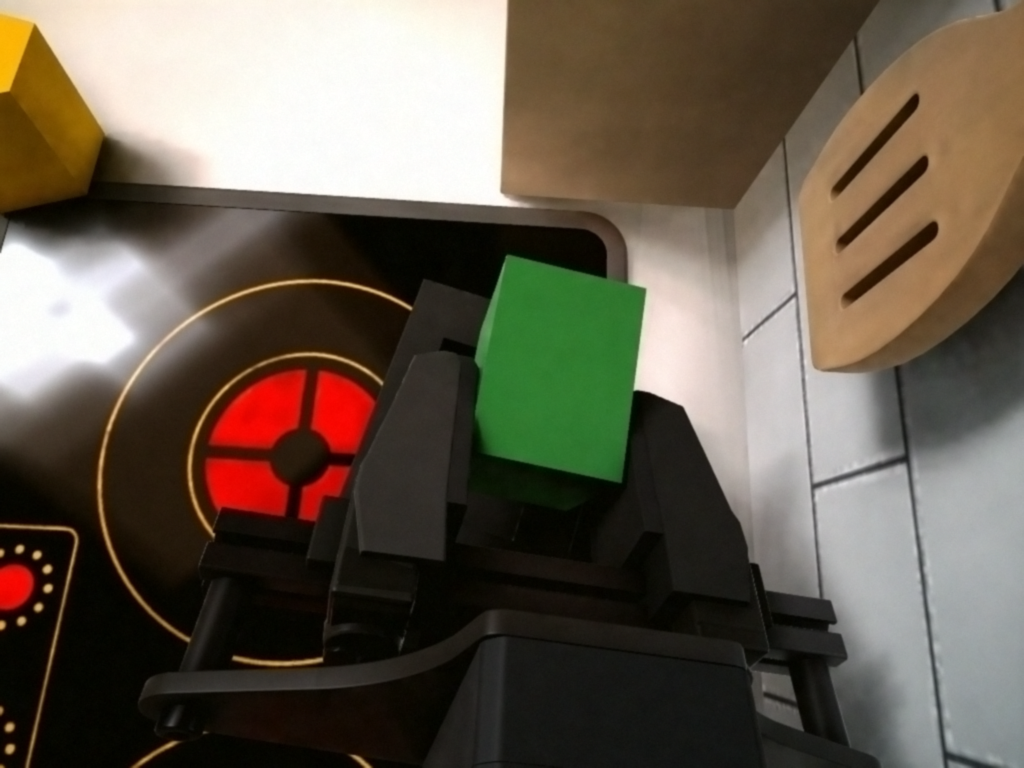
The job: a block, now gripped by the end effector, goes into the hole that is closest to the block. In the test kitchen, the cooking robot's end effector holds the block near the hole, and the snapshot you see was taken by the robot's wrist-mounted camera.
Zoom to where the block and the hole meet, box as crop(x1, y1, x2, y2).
crop(160, 180, 670, 690)
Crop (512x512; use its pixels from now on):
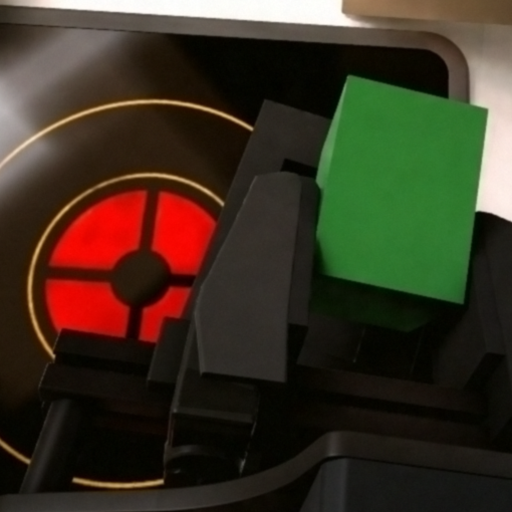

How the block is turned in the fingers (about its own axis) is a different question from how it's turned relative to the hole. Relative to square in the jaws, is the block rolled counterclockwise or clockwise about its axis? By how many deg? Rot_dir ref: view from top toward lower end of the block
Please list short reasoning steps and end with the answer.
Across its lower end, its midline runs from x=306, y=226 to x=420, y=252
Square in the fingers, that would run from x=305, y=229 to x=420, y=249
So it's rolled about 3° clockwise
Answer: Clockwise, 3°

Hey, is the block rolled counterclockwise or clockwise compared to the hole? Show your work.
Across its lower end, its midline runs from x=306, y=226 to x=420, y=252
Matched to the hole, that would run from x=307, y=220 to x=419, y=258
So it's rolled about 7° counterclockwise
Answer: Counterclockwise

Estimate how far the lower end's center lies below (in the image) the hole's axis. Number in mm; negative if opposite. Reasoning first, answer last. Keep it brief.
Lower end at x=363, y=239, hole at x=318, y=256
Gap along the axis ≈ 5.1 mm
Pushed straight in, it lands at x=362, y=244
Its miss has a component of 11.6 px toward the top of the picture
Scale that way ≈ 4.2 px/mm
Offset = 11.6 / 4.2 = 2.8 mm
Answer: -2.8

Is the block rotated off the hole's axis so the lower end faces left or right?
Left

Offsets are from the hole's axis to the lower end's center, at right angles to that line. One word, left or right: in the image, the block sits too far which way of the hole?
right

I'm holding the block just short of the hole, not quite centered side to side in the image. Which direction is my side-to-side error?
Rightward.
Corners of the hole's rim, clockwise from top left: x=284, y=157, x=406, y=196, x=355, y=362, x=225, y=320
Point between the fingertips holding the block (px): x=377, y=228
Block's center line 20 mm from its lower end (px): x=381, y=214
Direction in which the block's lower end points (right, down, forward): [-0.17, 0.29, 0.94]
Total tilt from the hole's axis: 6°
